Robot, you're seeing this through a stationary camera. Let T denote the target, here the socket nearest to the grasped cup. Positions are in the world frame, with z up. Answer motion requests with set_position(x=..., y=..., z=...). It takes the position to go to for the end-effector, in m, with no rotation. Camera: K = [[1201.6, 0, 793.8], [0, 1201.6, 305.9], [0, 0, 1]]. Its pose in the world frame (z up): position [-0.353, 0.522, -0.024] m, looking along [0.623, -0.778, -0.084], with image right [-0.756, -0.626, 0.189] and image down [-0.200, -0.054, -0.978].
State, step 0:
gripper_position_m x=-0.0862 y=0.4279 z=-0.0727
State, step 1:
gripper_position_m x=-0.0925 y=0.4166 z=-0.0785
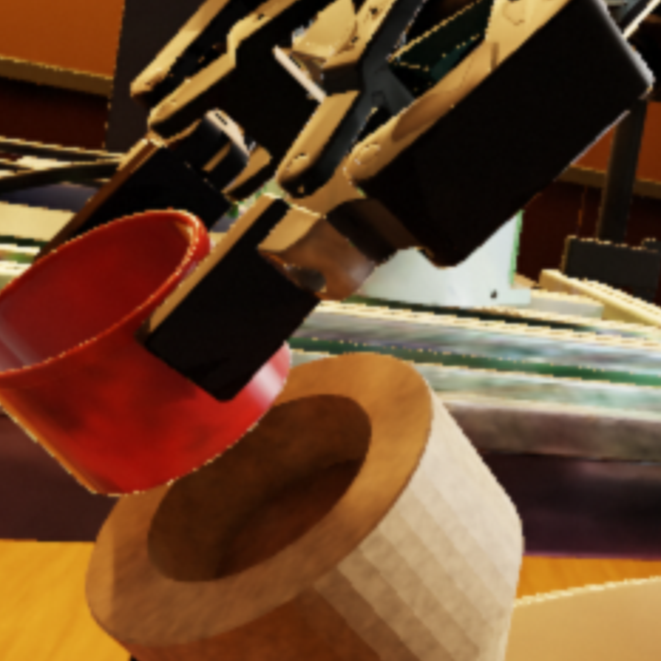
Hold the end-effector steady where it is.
set_position(x=-0.0925, y=0.4166, z=-0.0785)
